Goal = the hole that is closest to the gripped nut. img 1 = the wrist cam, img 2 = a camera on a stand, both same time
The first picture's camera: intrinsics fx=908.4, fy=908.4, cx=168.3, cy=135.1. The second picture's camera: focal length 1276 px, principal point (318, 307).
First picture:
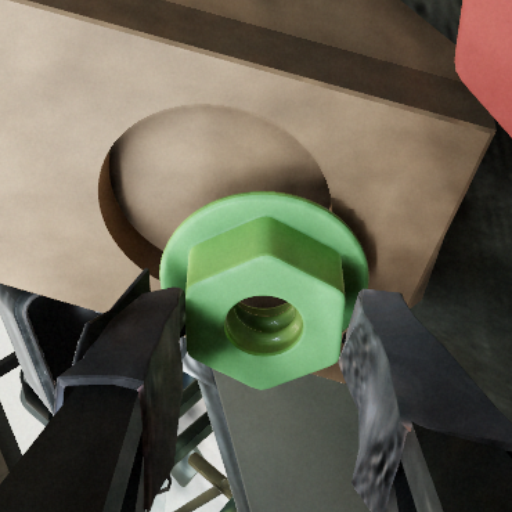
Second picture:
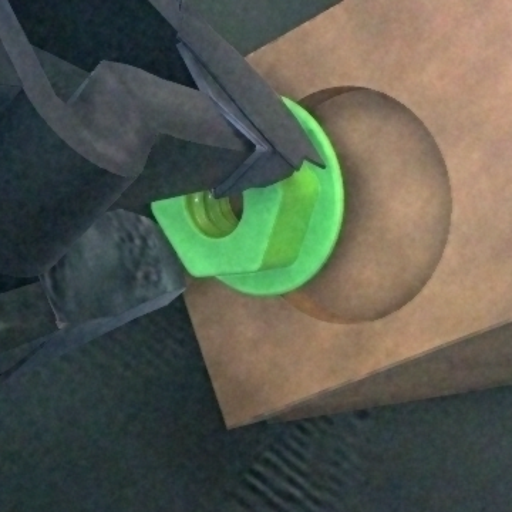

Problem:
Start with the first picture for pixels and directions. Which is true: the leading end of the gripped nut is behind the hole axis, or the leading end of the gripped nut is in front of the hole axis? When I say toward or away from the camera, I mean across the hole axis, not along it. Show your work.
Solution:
The first picture: leading end at (263, 274), hole at (212, 207)
The second picture: leading end at (261, 193), hole at (343, 206)
Let g be the gap along the axis, d the offset away from the first picture's camera, and s the offset to the right in the first picture
s ≈ 10.6 mm
In the first picture it looks 8.9 mm out along the axis: 0.6 g + 0.8 d - 0.05 s = 8.9
In the second picture it looks -2.2 mm across the axis (down is positive): -0.89 d + 0.45 s = -2.2
Solving: g = 5.3 mm, d = 7.8 mm
Answer: Behind
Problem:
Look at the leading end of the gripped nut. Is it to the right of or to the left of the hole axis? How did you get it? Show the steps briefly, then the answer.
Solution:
Leading end at (263, 274), hole at (212, 207)
Gap along the axis ≈ 5.2 mm
Pushed straight in, it lands at (266, 255)
Its miss has a component of 62.1 px to the right
Scale that way ≈ 5.88 px/mm
Offset = 62.1 / 5.88 = 10.6 mm
Answer: Right
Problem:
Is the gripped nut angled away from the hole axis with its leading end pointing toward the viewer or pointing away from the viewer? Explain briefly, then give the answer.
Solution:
Leading end at (263, 274)
10 mm back along its center line: (263, 314)
If it were straight, that would be at (256, 315)
The difference has a component of 2.2 px toward the viewer
At about 4.71 px/mm, that's 2.2 / 4.71 = 0.5 mm
Its tail end leans asin(0.5 / 10) = 3° that way, so its leading end points away from the viewer
Answer: Away
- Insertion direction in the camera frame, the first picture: [0.19, -0.52, 0.84]
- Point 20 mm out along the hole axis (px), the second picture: (279, 206)
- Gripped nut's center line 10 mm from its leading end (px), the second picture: (224, 199)
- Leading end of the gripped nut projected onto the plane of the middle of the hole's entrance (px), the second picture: (277, 194)
